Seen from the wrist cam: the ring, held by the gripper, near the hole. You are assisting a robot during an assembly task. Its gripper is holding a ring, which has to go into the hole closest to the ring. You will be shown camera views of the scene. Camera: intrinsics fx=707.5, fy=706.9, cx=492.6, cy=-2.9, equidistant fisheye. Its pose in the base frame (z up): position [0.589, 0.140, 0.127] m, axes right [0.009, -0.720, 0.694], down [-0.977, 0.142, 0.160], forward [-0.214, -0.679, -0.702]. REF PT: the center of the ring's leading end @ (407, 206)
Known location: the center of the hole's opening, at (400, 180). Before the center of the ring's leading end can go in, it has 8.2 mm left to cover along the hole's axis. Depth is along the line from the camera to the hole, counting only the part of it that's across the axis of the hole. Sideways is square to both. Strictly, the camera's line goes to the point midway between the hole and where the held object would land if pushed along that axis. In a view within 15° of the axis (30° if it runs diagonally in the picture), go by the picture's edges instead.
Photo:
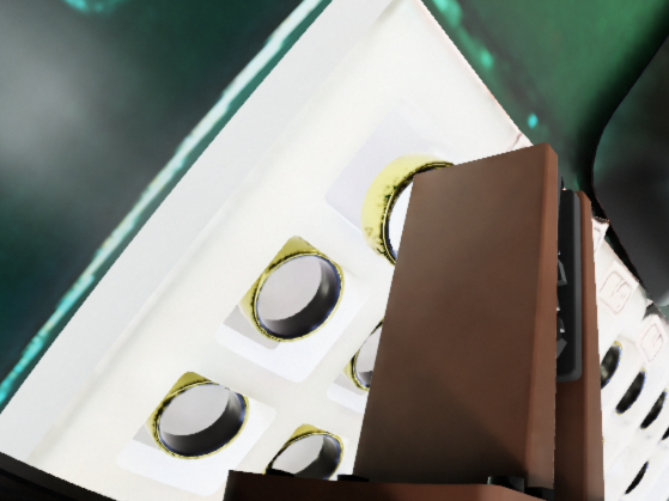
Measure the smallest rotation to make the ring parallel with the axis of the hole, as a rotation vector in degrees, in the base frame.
[0, -2, 0]

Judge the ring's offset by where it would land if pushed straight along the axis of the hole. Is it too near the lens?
Yes

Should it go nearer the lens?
No

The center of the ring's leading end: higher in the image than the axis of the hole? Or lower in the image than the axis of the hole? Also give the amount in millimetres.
3.8 mm lower

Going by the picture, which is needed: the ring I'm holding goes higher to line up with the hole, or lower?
higher

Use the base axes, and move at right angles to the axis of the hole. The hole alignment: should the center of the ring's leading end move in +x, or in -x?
+x

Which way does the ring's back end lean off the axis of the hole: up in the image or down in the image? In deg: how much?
1.5 degrees up
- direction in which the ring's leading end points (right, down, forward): [-0.70, -0.13, 0.70]
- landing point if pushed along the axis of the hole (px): (383, 191)
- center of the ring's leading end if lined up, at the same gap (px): (424, 194)
